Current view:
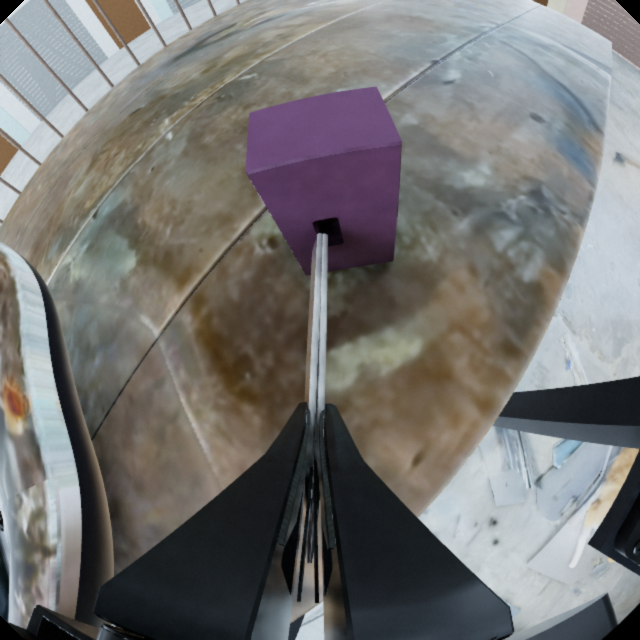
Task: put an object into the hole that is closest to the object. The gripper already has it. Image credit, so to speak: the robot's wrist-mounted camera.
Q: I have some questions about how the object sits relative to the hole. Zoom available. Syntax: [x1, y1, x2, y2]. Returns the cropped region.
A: [210, 190, 430, 410]
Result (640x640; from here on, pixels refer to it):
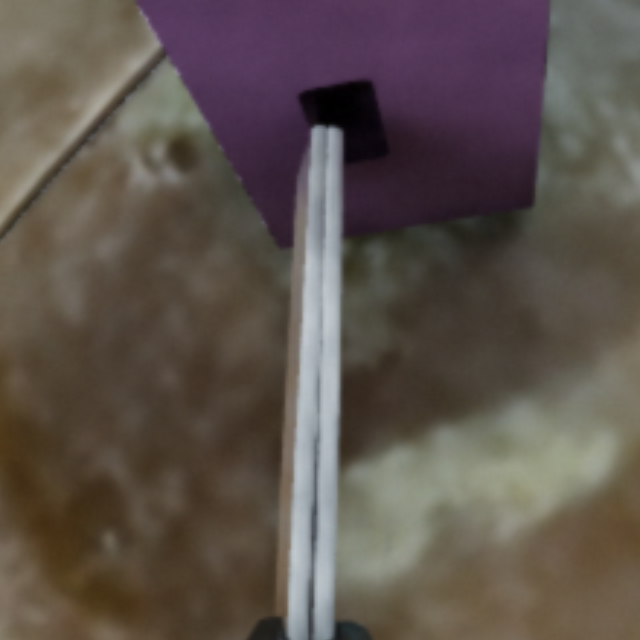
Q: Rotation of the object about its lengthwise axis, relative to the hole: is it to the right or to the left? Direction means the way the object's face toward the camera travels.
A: Right
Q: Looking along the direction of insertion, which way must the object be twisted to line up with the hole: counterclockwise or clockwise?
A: counterclockwise
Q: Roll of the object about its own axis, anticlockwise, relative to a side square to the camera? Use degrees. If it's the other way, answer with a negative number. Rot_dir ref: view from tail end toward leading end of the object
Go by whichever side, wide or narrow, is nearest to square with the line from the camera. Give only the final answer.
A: -8
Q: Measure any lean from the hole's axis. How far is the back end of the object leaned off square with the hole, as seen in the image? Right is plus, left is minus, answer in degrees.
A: -8°
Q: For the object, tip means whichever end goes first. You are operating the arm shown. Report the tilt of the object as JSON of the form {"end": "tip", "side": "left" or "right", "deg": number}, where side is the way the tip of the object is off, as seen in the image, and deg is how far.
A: {"end": "tip", "side": "right", "deg": 8}
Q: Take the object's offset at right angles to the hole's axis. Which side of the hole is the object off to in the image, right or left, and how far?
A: Left, 4 mm
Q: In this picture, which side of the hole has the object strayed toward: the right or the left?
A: It has strayed toward the left.
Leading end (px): [319, 152]
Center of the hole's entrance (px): [346, 126]
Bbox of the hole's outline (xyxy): [295, 77, 390, 168]
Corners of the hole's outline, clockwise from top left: [295, 92], [371, 77], [390, 156], [324, 168]
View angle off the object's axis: 60°
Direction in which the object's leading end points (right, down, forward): [0.03, -0.96, 0.26]
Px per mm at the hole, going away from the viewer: 4.0
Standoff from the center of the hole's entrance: 4 mm
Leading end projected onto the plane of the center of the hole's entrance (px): [316, 129]
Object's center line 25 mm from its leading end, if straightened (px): [341, 333]
